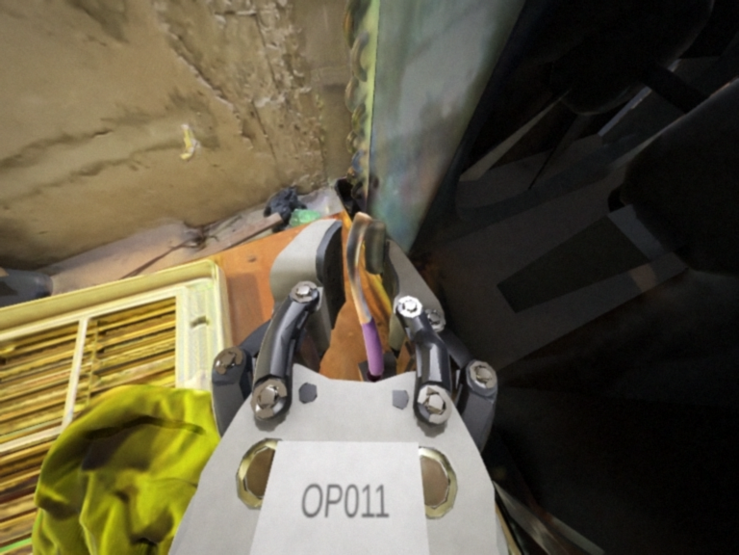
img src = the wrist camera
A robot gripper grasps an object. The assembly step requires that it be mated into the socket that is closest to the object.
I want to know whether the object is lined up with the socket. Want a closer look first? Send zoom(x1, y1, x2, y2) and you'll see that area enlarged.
zoom(330, 320, 430, 420)
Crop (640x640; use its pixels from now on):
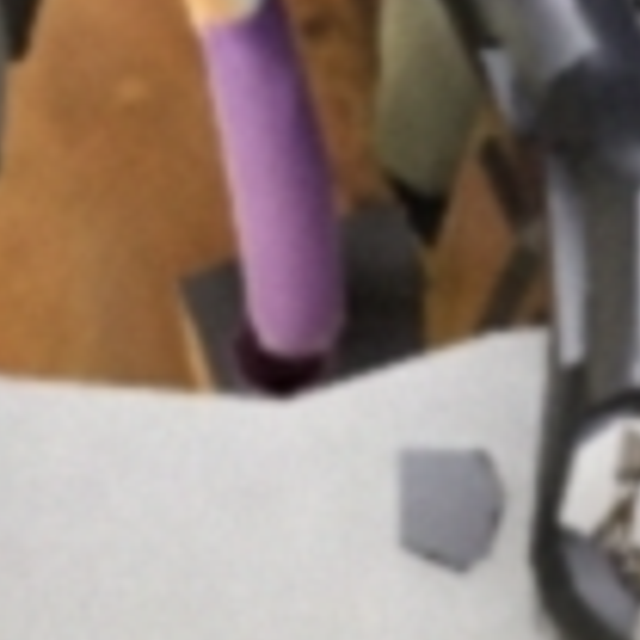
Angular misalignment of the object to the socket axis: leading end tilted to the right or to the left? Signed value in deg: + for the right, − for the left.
0
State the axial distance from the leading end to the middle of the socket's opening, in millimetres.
0.5 mm
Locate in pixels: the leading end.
[297, 316]
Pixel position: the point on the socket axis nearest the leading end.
[282, 346]
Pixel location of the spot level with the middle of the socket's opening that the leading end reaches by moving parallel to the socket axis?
[298, 318]
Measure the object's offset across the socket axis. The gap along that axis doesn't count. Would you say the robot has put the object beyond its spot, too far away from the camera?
Yes
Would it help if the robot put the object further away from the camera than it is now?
No
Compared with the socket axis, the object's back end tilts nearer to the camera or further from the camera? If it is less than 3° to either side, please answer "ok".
ok
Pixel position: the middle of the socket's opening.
[282, 348]
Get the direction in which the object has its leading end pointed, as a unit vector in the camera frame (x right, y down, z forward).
[0.08, 0.79, 0.60]
